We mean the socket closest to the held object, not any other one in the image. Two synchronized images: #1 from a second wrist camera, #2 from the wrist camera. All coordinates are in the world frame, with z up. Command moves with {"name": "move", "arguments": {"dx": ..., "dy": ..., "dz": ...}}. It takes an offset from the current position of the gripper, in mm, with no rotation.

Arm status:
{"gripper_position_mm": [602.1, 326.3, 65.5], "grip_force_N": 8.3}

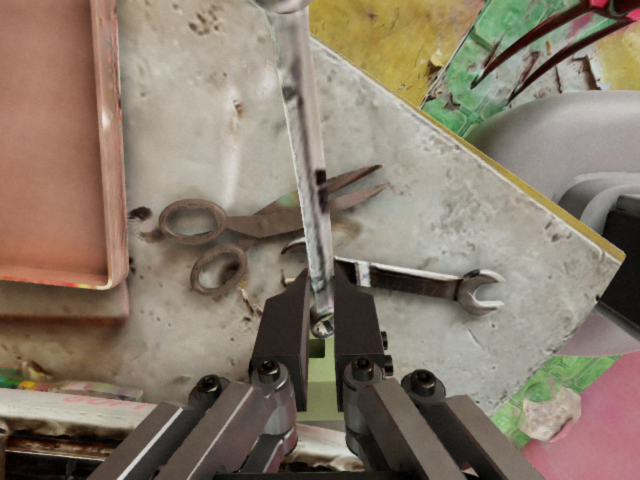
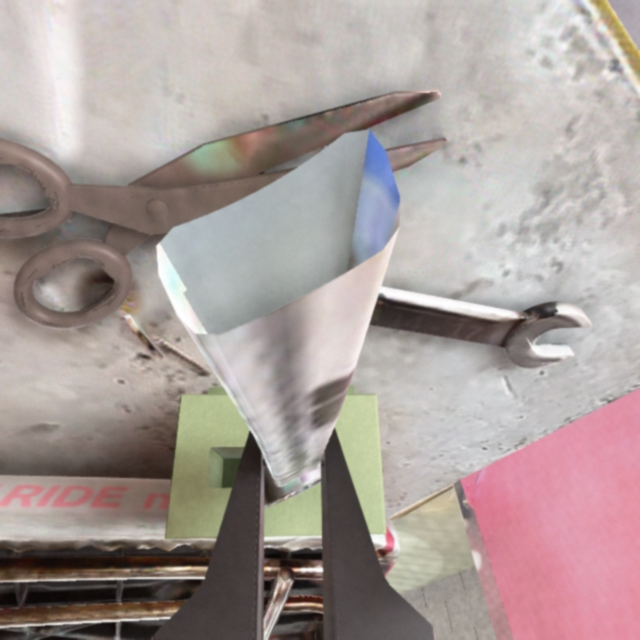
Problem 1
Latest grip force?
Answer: 8.3 N

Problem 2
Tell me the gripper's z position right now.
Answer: 65.5 mm

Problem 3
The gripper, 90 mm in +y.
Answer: {"name": "move", "arguments": {"dx": 0.0, "dy": 90.0, "dz": 0.0}}
